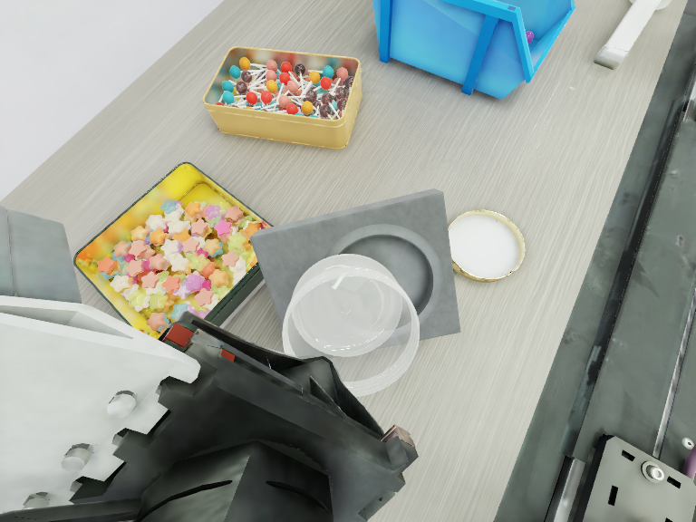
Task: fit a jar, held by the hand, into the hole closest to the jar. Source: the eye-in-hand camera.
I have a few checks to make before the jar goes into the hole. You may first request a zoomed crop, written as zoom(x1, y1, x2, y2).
zoom(200, 140, 530, 470)
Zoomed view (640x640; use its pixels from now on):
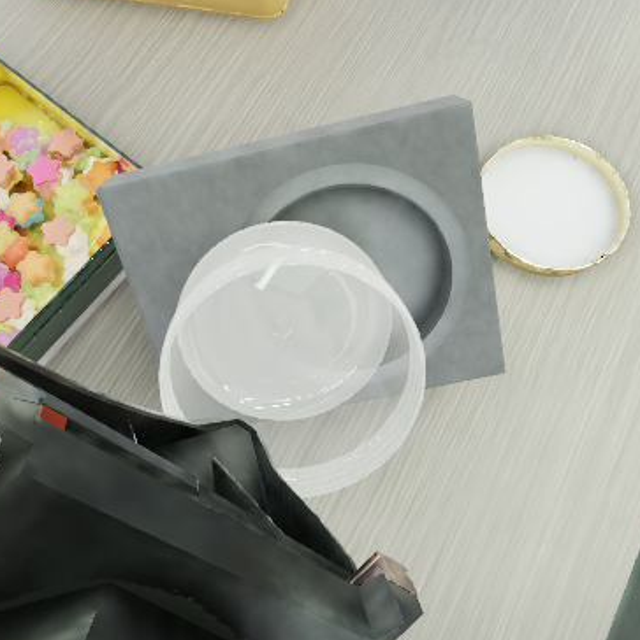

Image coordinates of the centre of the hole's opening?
[349, 283]

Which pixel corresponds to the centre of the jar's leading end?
[284, 318]

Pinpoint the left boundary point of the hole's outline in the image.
[247, 295]

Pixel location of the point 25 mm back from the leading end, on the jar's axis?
[288, 347]

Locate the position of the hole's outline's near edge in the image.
[339, 184]

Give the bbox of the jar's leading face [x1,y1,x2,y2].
[186, 225, 379, 403]

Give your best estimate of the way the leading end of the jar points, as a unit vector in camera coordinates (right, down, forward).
[-0.07, -0.27, 0.96]

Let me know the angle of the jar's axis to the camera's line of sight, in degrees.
24

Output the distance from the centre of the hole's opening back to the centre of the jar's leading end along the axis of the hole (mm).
10

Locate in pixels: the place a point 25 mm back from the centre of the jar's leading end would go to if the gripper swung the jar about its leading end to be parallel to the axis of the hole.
[284, 351]

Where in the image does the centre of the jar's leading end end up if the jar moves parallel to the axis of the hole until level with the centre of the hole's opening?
[283, 306]

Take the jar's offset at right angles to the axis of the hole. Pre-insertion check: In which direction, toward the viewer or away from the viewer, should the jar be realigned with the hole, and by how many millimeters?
Toward the viewer, 7 mm

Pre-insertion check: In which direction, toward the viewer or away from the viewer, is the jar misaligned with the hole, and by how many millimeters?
Away from the viewer, 7 mm

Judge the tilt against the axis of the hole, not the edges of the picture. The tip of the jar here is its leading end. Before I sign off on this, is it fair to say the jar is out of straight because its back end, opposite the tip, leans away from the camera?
No

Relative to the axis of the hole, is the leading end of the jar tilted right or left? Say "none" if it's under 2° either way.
left

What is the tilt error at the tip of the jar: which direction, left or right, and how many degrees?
Left, 4°
